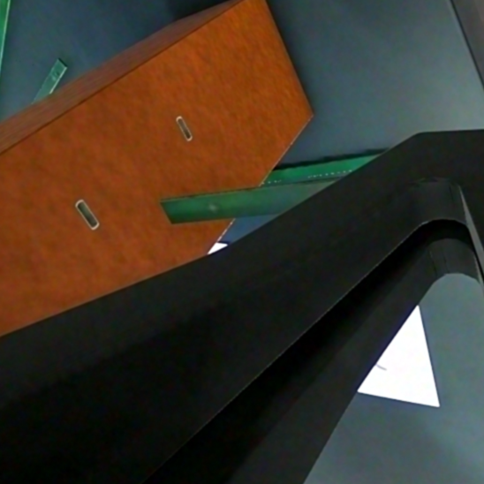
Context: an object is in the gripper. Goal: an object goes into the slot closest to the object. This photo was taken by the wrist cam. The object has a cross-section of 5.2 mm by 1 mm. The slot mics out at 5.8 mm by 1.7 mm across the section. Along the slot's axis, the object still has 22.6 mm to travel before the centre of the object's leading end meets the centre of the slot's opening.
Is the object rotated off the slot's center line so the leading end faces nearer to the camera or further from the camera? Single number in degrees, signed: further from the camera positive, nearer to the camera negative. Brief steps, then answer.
If it were straight, the object would be seen about 42° from end-on
It's seen about 52° from end-on
Its back end leans 52 - 42 = 10° further from the camera, so its leading end points nearer to the camera
Final answer: -10
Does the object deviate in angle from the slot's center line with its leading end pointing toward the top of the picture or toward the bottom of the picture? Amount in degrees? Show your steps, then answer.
Leading end at (166, 211)
20 mm back along its center line: (272, 199)
If it were straight, that would be at (261, 204)
The difference has a component of 3.2 px toward the top of the picture
At about 6.73 px/mm, that's 3.2 / 6.73 = 0.5 mm
Its back end leans asin(0.5 / 20) = 1° that way, so its leading end points toward the bottom of the picture
Final answer: 1 degree down
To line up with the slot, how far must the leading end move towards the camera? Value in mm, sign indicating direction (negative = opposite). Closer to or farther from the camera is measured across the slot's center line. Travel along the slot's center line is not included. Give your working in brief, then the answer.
Leading end at (166, 211), slot at (87, 214)
Gap along the axis ≈ 22.6 mm
Pushed straight in, it lands at (87, 218)
Its miss has a component of 0.6 px nearer to the camera
Scale that way ≈ 4.63 px/mm
Offset = 0.6 / 4.63 = 0.1 mm
Final answer: -0.1
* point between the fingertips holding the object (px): (472, 155)
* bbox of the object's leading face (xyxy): [159, 198, 174, 224]
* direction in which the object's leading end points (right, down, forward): [-0.90, 0.14, 0.40]
